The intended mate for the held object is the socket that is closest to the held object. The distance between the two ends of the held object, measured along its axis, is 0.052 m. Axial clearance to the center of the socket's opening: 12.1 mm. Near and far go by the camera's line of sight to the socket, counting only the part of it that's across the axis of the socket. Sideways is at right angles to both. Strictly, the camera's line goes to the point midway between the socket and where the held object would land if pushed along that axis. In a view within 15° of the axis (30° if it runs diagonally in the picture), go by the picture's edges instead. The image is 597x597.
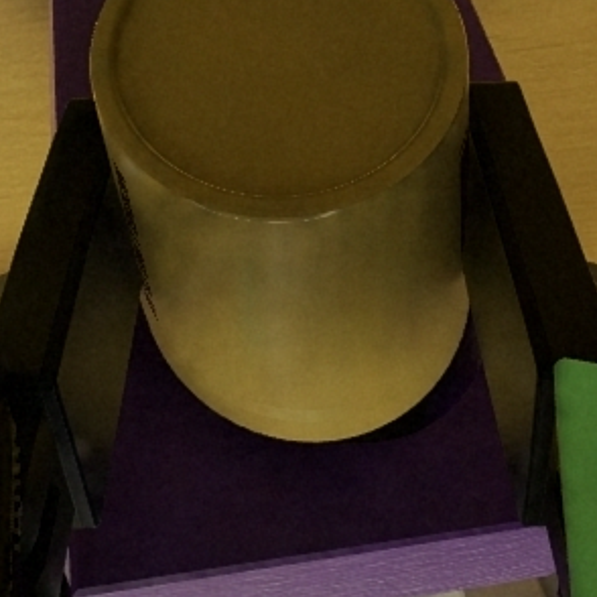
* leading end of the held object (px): (300, 257)
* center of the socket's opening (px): (333, 263)
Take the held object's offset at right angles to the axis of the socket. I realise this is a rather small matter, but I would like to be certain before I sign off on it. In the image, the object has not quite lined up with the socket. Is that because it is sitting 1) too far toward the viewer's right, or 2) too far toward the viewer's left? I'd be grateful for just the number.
2
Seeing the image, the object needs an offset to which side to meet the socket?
The right
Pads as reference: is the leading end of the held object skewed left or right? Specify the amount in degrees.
0°
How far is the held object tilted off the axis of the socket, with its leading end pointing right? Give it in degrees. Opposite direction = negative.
12
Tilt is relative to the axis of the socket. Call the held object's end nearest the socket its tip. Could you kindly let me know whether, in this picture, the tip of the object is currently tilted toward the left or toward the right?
The tip is tilted toward the right.
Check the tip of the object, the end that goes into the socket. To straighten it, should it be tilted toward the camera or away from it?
Toward the camera
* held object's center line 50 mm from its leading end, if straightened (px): (400, 32)
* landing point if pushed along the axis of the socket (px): (284, 293)
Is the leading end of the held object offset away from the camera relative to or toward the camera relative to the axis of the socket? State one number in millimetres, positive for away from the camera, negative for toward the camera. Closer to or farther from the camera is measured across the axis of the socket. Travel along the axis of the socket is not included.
-8
